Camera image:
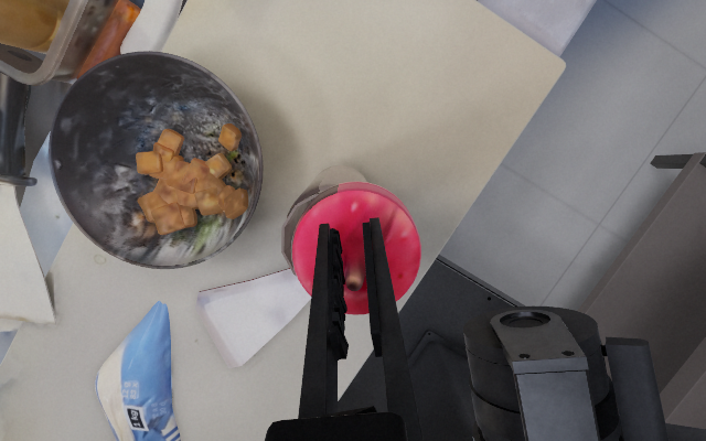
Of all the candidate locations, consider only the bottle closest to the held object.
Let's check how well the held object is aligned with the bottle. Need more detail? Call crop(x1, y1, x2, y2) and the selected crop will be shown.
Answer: crop(220, 100, 480, 360)
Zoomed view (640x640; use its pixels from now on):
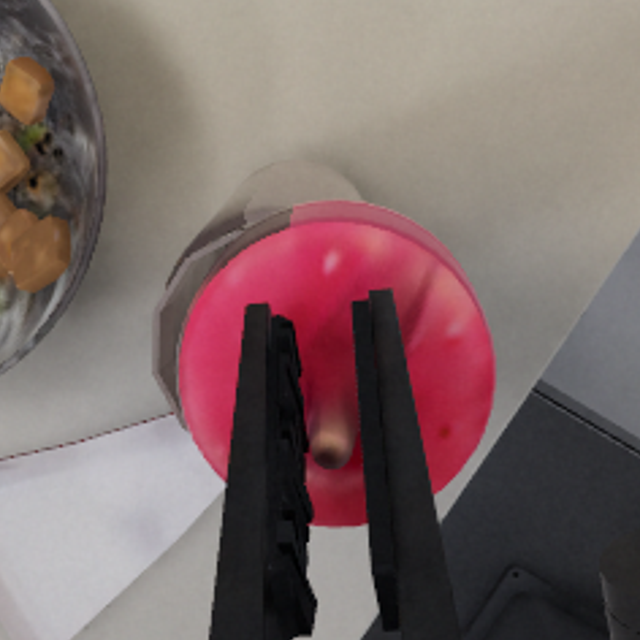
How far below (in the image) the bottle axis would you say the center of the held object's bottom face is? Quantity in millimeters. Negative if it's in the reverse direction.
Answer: -3
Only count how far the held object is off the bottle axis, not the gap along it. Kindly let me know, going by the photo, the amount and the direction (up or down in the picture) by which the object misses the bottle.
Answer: Up, 3 mm
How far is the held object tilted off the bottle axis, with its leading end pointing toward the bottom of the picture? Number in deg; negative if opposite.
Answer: 0
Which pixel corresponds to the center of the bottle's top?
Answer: (272, 348)
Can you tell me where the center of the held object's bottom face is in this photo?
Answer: (336, 348)
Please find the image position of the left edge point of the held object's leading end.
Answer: (188, 347)
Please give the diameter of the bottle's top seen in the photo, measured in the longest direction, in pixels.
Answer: 245 px
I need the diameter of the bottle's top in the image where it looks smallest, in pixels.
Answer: 236 px
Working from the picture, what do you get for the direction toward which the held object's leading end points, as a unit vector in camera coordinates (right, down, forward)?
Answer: [0.04, -0.16, 0.99]
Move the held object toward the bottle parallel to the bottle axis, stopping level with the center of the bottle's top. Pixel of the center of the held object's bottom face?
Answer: (336, 335)
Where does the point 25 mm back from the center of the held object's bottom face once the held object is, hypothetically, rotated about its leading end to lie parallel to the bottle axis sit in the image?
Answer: (335, 378)
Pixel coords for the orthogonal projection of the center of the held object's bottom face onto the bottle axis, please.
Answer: (267, 363)
